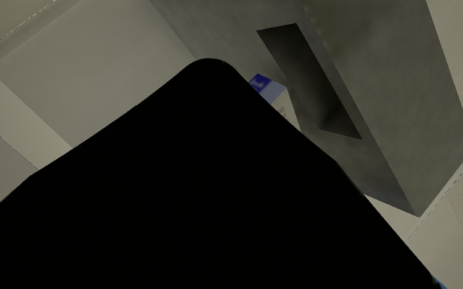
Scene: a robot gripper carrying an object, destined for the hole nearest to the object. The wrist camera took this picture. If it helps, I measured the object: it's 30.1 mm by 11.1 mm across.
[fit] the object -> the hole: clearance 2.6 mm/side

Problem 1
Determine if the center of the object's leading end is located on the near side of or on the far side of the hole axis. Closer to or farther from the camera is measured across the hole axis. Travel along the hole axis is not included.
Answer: far side
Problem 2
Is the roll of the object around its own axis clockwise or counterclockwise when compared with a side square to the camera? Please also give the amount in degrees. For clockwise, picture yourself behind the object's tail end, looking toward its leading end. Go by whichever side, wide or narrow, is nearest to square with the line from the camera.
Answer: counterclockwise, 36°
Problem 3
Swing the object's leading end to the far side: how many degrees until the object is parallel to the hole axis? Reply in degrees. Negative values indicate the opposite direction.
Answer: 0
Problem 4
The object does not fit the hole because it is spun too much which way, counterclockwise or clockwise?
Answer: clockwise
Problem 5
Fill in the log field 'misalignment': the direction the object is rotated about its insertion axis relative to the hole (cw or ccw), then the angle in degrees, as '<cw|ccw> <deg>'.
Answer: cw 23
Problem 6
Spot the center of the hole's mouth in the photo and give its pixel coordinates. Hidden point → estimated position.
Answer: [310, 85]
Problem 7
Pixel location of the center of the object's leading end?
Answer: [284, 114]
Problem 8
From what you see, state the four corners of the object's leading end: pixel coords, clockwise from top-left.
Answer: [257, 73], [287, 87], [308, 150], [283, 135]
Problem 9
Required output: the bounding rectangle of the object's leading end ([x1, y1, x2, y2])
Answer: [257, 73, 308, 150]
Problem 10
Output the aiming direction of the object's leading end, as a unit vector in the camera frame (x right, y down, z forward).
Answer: [0.69, -0.70, 0.18]
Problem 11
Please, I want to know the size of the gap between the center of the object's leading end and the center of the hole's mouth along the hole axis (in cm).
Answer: 0.42 cm
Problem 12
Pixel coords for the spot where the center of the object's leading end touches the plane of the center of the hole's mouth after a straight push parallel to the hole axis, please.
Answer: [294, 105]
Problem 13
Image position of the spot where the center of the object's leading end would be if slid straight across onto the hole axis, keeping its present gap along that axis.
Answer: [299, 97]
